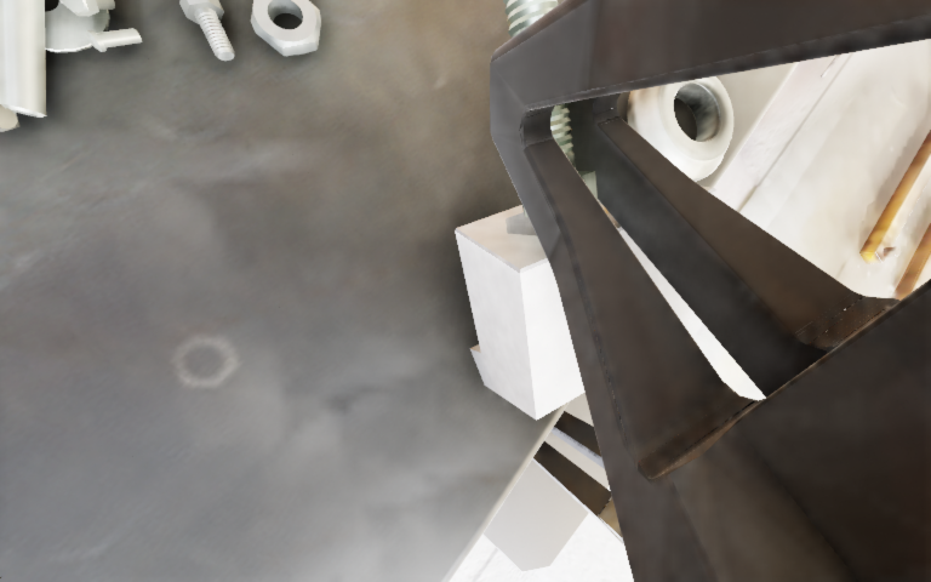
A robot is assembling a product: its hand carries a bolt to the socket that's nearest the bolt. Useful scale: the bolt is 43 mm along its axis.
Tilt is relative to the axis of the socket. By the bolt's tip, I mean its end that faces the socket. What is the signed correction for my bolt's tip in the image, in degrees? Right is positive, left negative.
-5°

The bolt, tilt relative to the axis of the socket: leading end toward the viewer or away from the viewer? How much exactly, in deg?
6° toward

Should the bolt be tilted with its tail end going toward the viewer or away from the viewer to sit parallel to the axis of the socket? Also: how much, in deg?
6° toward

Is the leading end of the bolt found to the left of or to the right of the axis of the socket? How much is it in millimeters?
3.8 mm right

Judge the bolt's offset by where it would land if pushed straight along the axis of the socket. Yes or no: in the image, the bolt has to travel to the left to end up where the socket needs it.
Yes

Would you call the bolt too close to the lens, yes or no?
Yes

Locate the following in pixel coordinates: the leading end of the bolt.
(558, 208)

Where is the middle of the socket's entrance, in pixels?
(540, 220)

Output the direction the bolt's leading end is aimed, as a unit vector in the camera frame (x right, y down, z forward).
[0.25, 0.88, 0.41]

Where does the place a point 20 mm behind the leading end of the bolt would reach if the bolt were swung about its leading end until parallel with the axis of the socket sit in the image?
(554, 97)

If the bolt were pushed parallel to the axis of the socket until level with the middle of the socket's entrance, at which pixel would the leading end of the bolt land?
(558, 221)

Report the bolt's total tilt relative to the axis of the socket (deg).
8
